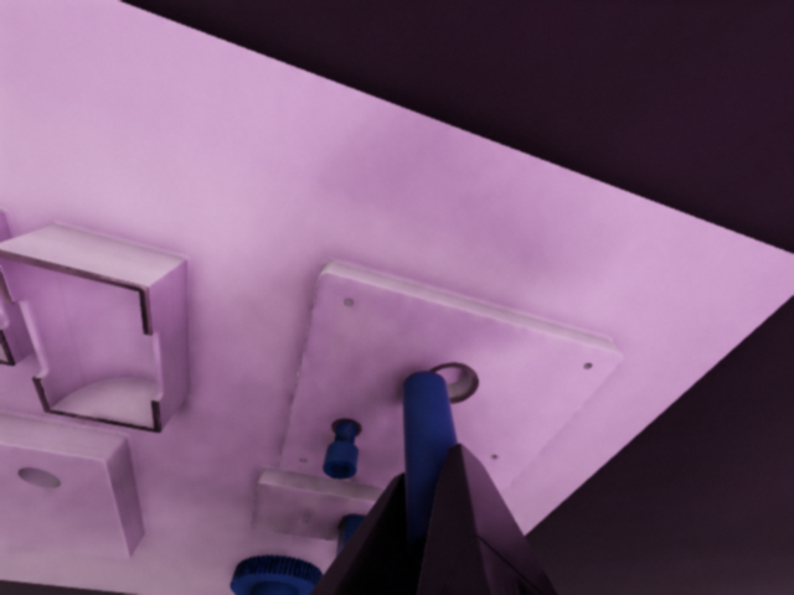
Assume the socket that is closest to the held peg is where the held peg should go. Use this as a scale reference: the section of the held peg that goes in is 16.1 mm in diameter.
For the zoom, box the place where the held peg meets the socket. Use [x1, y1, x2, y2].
[320, 310, 550, 540]
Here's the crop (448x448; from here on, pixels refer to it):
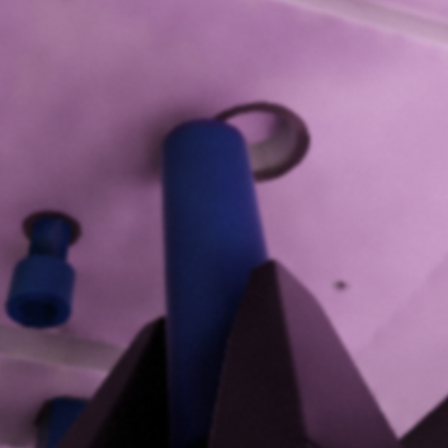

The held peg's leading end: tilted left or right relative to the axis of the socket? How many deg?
Left, 1°

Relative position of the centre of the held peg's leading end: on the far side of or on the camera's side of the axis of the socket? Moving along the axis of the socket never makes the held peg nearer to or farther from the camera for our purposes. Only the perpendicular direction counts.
Camera's side

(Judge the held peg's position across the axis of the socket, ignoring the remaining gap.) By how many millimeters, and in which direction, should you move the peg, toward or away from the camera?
6.3 mm away from the camera
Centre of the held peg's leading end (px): [203, 148]
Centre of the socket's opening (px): [253, 144]
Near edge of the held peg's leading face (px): [197, 116]
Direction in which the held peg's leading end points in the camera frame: [-0.01, -0.51, 0.86]

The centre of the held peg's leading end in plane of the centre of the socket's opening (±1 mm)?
No
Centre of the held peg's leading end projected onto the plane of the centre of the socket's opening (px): [201, 127]
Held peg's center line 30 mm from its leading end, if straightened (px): [218, 305]
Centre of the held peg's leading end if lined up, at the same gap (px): [257, 165]
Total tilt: 1°
